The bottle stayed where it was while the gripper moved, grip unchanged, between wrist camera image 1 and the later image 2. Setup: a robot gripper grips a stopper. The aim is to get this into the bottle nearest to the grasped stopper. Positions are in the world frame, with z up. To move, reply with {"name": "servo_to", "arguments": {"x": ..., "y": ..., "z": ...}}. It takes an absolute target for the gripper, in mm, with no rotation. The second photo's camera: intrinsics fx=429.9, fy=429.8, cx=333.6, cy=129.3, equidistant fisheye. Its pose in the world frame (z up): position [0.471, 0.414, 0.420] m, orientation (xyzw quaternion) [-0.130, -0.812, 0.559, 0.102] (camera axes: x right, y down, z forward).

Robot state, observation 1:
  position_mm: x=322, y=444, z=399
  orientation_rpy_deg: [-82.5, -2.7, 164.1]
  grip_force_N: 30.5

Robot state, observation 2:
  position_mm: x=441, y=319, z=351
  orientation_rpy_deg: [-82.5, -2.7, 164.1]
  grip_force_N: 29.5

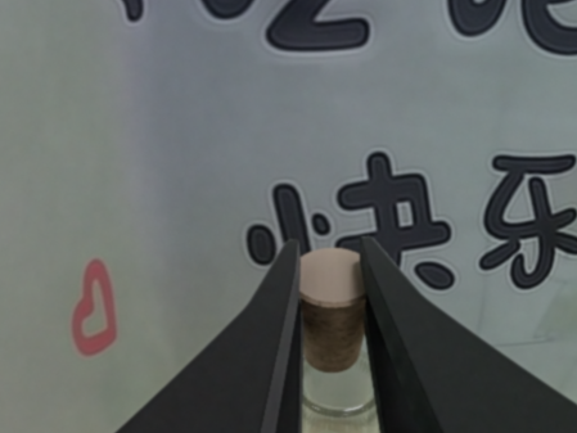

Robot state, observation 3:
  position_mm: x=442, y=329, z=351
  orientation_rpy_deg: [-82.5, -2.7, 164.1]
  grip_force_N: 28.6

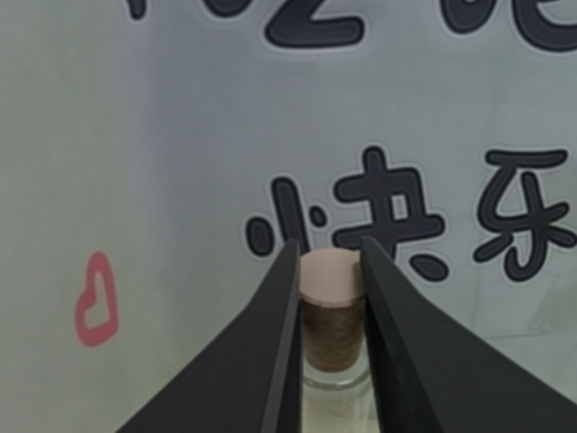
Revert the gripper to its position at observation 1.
{"name": "servo_to", "arguments": {"x": 322, "y": 444, "z": 399}}
